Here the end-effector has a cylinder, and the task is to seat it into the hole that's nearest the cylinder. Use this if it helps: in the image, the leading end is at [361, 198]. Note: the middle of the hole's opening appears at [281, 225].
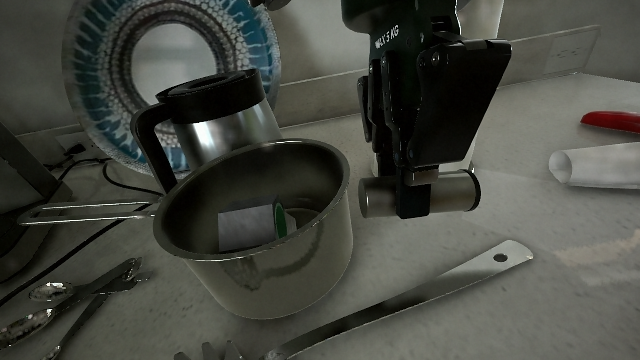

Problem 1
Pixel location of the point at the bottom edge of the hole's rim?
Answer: [284, 246]

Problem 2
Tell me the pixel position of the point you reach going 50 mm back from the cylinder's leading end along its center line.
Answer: [426, 193]

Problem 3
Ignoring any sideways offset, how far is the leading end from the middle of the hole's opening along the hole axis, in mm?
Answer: 70 mm

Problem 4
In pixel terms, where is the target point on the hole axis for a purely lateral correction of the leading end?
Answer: [360, 211]

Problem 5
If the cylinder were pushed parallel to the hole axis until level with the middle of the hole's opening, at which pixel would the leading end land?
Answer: [272, 213]

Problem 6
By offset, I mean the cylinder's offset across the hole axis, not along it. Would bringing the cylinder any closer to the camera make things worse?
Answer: Yes

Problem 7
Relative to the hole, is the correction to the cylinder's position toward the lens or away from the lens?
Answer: Away from the lens

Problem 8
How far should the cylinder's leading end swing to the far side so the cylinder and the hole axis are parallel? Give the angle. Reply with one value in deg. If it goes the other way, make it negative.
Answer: 4

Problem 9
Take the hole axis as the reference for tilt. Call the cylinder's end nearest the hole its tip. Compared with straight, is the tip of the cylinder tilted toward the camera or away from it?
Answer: The tip is tilted 4° toward the camera.

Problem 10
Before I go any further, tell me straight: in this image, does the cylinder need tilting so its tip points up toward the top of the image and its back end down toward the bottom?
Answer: No

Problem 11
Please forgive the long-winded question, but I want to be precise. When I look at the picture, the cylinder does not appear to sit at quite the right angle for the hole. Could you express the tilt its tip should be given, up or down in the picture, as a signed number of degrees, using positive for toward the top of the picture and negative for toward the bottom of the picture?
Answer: -5°

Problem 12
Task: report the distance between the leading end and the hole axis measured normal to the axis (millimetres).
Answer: 26 mm
